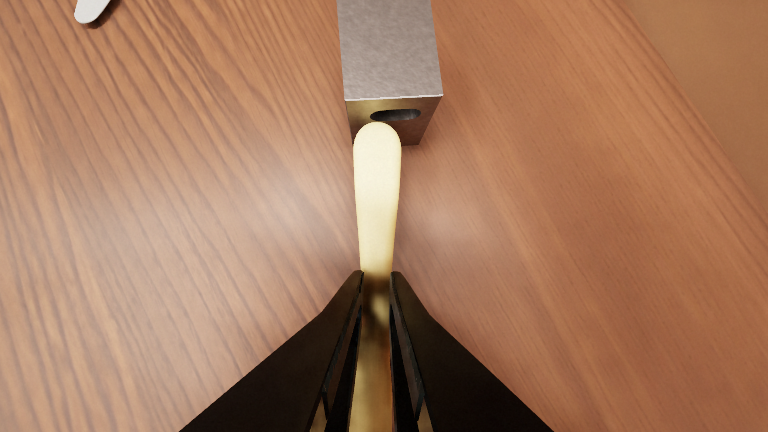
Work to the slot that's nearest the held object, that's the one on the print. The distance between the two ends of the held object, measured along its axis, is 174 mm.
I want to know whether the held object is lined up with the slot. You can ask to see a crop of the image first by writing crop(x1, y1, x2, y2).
crop(270, 80, 500, 310)
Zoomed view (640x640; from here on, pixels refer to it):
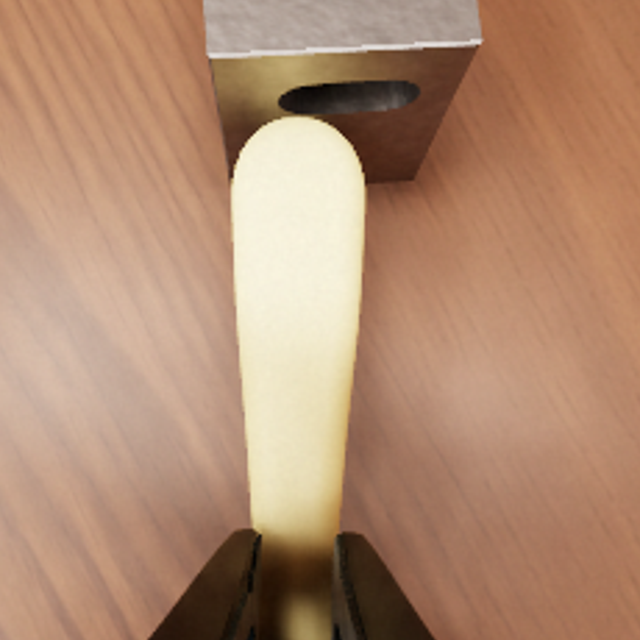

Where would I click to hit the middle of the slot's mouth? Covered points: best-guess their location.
[349, 98]

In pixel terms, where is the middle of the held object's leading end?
[299, 120]

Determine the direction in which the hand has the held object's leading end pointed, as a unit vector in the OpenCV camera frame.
[0.00, -0.99, 0.12]

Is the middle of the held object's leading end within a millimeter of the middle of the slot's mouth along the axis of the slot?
yes

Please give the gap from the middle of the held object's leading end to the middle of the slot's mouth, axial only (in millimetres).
0 mm

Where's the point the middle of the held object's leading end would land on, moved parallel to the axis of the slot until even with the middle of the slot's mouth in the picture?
[298, 119]

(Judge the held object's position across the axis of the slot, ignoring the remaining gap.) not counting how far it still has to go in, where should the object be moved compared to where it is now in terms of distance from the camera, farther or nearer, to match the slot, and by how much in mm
nearer, 5 mm

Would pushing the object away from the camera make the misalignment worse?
Yes

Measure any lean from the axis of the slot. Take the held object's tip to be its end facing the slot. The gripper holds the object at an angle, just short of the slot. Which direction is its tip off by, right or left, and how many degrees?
Right, 5.4 degrees

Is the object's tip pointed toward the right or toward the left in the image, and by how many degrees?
Toward the right, 5.4°
